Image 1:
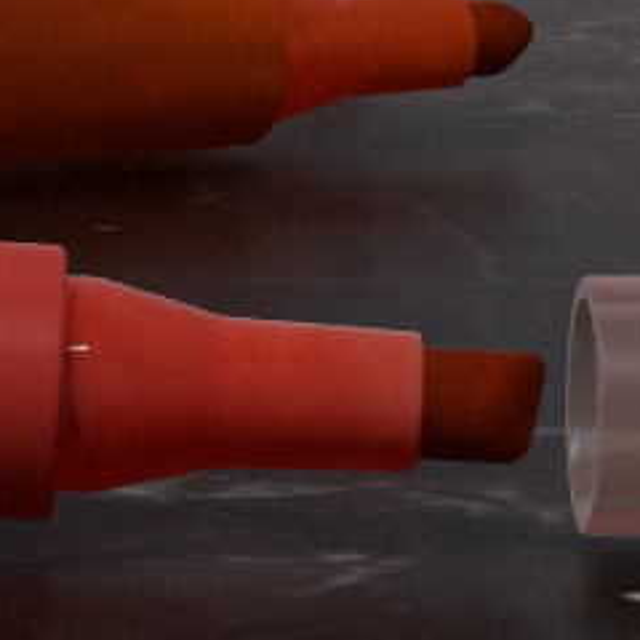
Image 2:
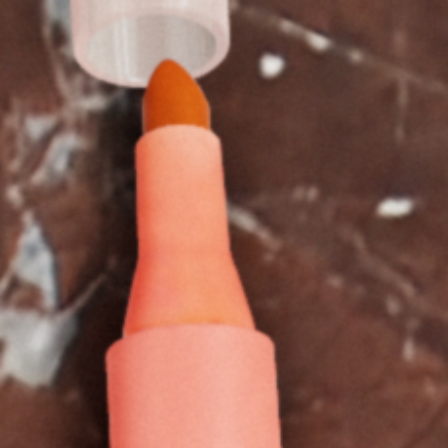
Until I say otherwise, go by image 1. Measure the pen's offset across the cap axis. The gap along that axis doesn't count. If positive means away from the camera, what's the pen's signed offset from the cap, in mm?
-1.9 mm
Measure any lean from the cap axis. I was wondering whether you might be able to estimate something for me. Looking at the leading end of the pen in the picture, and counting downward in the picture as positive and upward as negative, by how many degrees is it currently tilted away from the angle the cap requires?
+3°
